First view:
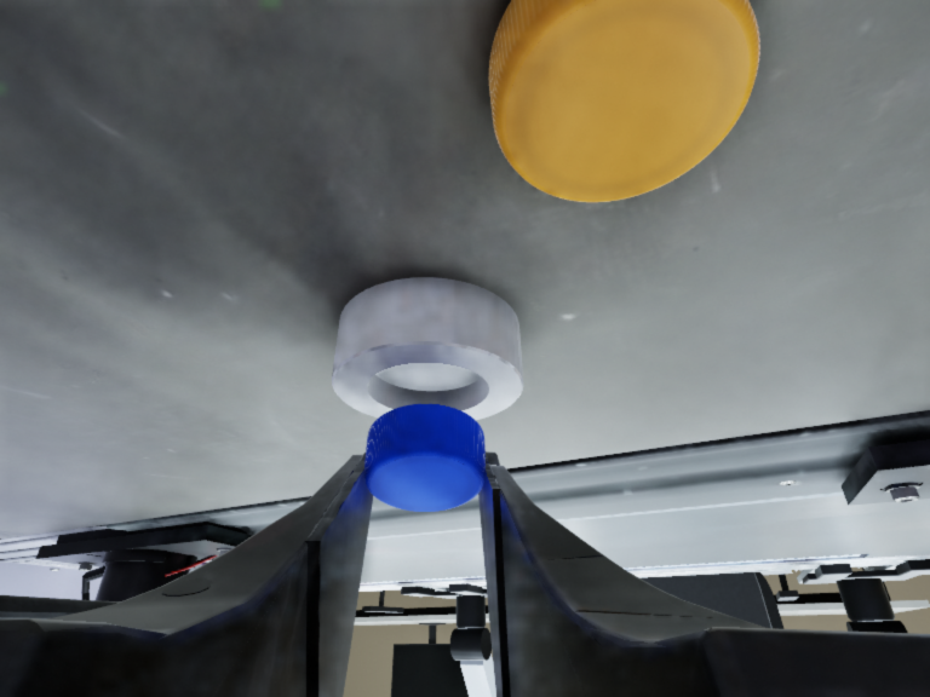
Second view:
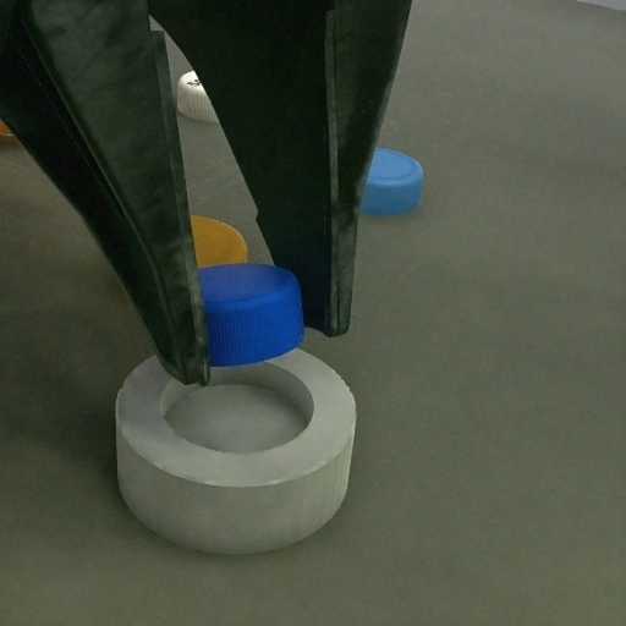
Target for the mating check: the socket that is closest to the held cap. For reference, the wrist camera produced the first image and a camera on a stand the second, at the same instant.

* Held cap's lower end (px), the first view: x=426, y=440
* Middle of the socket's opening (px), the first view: x=428, y=391
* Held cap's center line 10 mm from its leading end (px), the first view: x=425, y=473
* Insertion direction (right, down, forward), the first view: [-0.01, -0.87, 0.50]
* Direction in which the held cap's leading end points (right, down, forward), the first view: [-0.03, -0.70, 0.71]
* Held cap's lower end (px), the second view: x=234, y=339
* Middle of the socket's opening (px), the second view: x=237, y=402
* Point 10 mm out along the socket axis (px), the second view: x=239, y=366
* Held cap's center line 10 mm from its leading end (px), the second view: x=230, y=296
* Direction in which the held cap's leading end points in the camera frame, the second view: [0.06, 0.94, 0.33]
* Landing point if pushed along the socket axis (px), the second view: x=231, y=396
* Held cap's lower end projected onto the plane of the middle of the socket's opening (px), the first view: x=428, y=387

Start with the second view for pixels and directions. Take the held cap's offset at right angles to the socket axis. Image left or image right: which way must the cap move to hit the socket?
Image right

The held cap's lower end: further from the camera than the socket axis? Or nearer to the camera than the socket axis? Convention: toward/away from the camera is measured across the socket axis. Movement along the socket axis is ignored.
Further

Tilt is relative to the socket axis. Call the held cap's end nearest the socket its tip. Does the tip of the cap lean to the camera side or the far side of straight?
It leans to the camera side, by 14°.

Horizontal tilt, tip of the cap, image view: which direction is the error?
Right

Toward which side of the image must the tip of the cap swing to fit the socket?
Left

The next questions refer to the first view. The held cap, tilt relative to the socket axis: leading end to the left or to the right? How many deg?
0°
